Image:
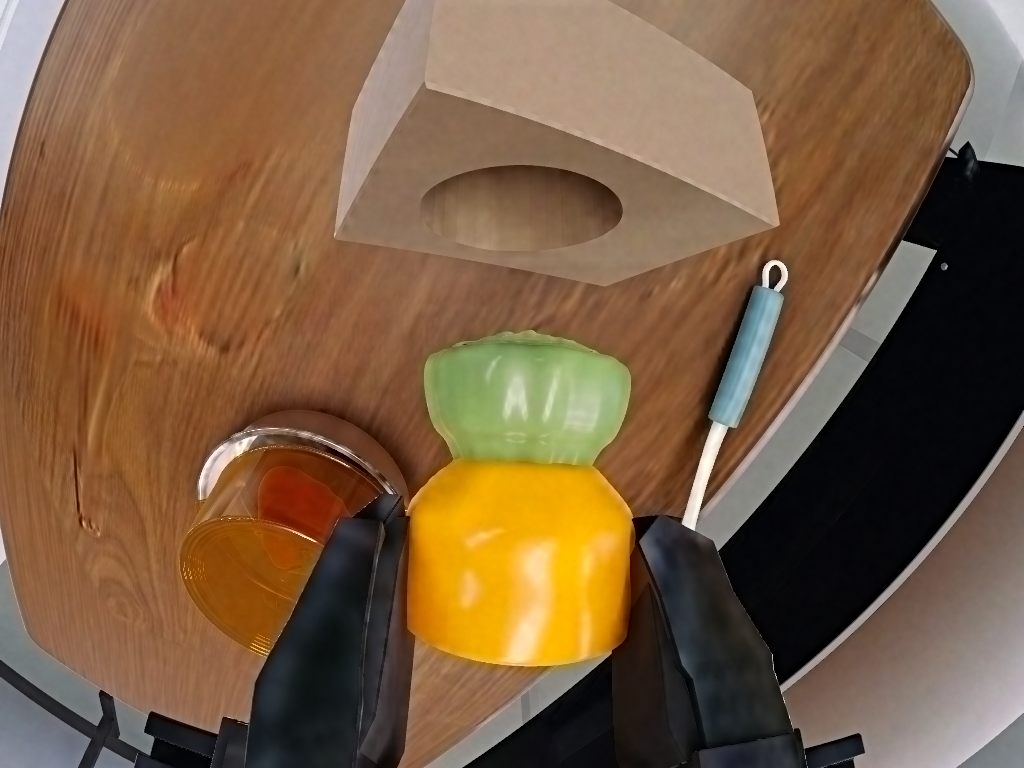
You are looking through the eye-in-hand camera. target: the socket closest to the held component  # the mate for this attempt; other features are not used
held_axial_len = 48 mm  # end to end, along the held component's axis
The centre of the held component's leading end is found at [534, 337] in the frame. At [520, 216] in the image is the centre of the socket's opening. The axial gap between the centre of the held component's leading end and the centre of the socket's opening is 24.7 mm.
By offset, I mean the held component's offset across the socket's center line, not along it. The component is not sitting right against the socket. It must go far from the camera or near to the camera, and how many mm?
Far from the camera, by 7 mm.
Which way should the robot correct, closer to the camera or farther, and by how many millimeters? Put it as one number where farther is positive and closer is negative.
+7 mm
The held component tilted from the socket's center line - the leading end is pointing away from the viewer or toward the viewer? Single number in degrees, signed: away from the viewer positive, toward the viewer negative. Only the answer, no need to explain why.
1
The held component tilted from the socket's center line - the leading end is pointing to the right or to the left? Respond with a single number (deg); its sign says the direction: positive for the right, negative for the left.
4
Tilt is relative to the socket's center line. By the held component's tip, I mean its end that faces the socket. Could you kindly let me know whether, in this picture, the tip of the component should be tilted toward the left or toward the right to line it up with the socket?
The tip should be tilted toward the left.
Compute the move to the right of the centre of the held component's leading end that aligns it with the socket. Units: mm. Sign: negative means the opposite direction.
-2
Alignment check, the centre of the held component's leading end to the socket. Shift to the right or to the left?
left
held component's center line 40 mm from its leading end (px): [515, 583]
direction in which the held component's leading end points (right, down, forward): [0.07, -0.99, 0.11]
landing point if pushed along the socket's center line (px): [533, 200]
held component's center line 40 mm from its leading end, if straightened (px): [532, 583]
